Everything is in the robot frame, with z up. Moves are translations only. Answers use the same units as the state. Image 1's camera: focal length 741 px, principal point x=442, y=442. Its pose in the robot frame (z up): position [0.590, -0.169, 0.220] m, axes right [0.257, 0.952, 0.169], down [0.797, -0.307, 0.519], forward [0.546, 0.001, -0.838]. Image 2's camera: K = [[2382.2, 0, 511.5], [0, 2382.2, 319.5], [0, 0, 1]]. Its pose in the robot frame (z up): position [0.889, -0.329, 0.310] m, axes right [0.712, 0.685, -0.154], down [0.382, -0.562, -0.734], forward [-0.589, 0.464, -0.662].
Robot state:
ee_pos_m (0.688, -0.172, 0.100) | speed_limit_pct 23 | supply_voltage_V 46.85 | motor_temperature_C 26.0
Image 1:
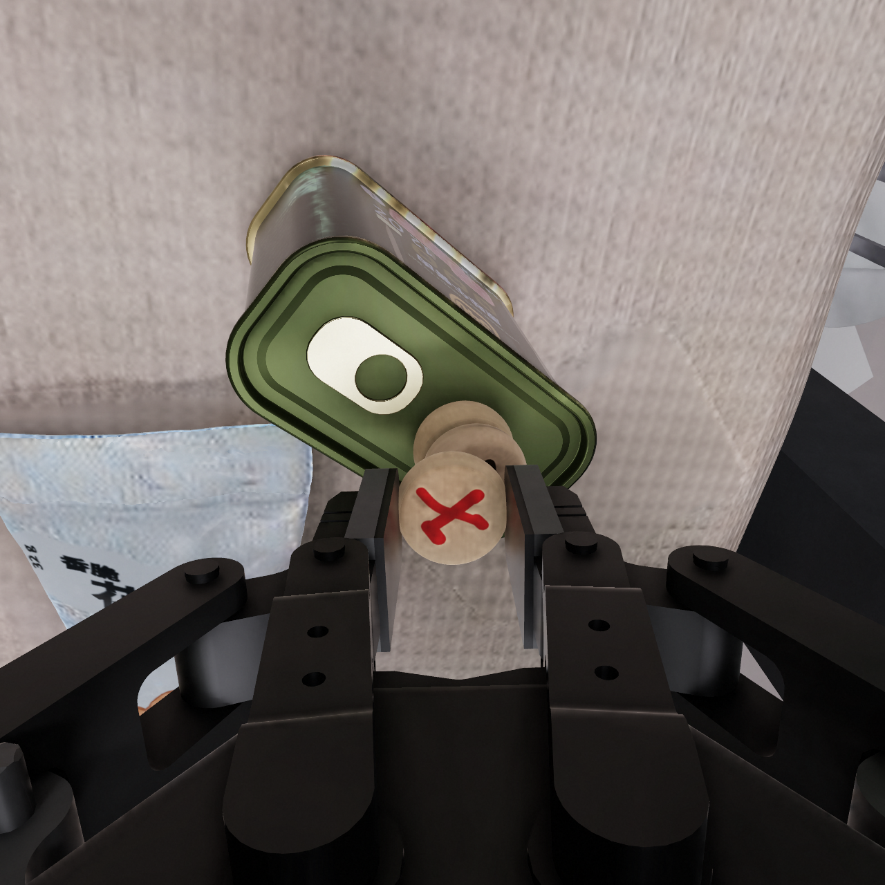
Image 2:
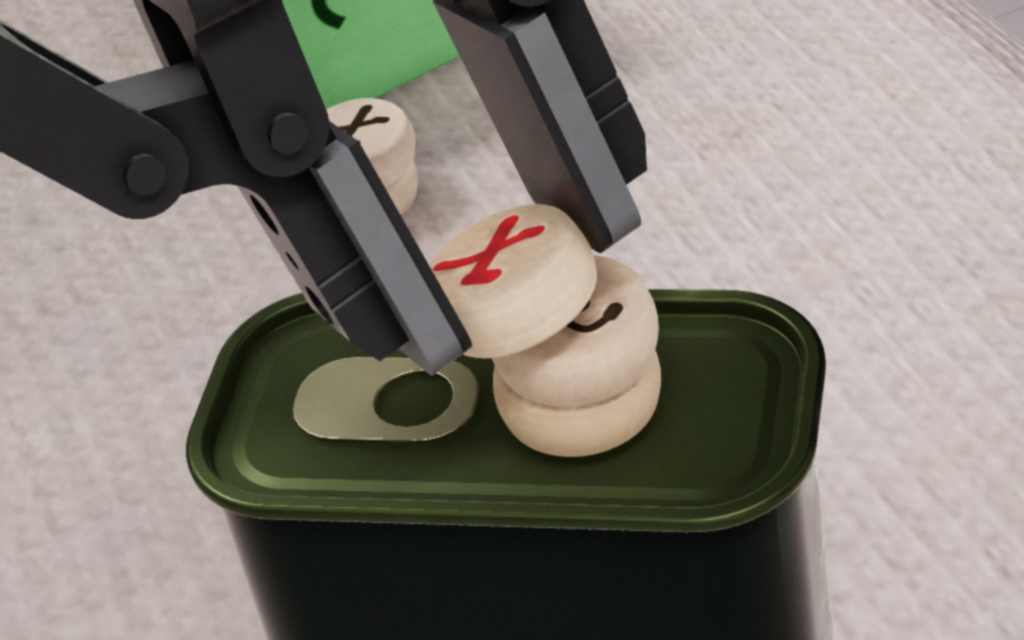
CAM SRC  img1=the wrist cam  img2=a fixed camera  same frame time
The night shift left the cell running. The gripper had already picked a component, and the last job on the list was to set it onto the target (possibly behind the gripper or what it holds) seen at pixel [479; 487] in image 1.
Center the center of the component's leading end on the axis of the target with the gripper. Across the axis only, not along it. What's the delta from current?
(0.002, 0.007, 0.000)

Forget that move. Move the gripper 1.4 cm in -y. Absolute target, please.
(0.688, -0.186, 0.100)

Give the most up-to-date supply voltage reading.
46.85 V
